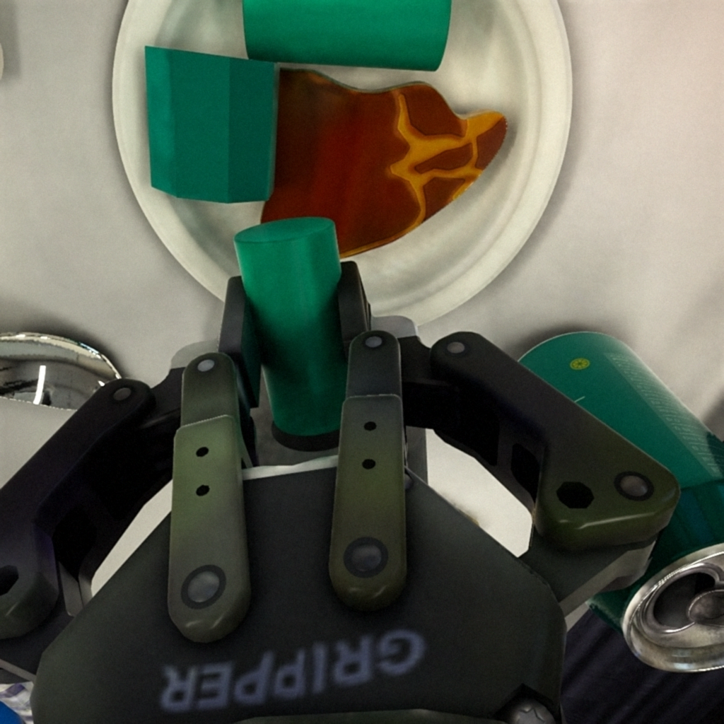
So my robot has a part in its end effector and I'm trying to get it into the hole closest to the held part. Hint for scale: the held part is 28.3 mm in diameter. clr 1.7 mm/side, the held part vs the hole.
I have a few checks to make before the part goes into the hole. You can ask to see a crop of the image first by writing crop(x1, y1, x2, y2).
crop(190, 160, 570, 540)
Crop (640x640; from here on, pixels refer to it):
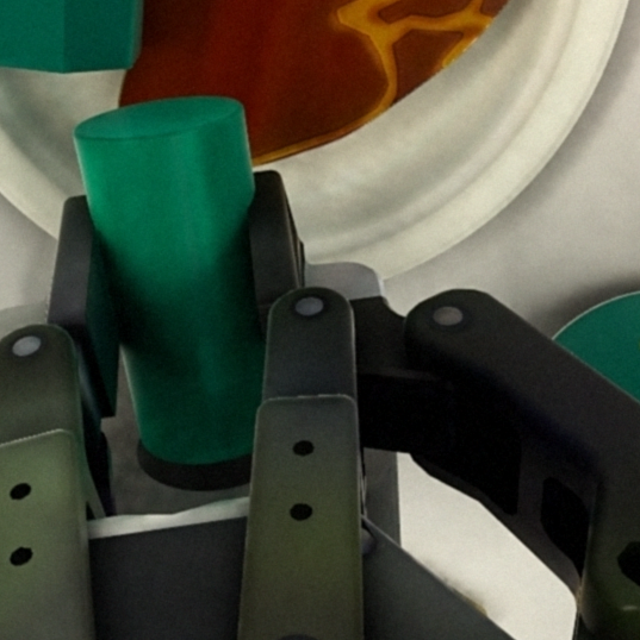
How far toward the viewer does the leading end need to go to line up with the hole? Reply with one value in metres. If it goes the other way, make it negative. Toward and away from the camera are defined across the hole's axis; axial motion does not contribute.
0.0003
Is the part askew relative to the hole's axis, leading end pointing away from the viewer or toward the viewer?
toward
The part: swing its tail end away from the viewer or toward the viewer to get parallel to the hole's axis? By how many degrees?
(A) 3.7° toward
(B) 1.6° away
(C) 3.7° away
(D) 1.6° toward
A
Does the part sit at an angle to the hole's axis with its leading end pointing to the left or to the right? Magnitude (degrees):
1.2° right
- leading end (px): (214, 424)
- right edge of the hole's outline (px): (298, 426)
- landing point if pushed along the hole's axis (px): (216, 438)
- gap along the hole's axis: 0.0035 m
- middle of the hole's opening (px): (218, 439)
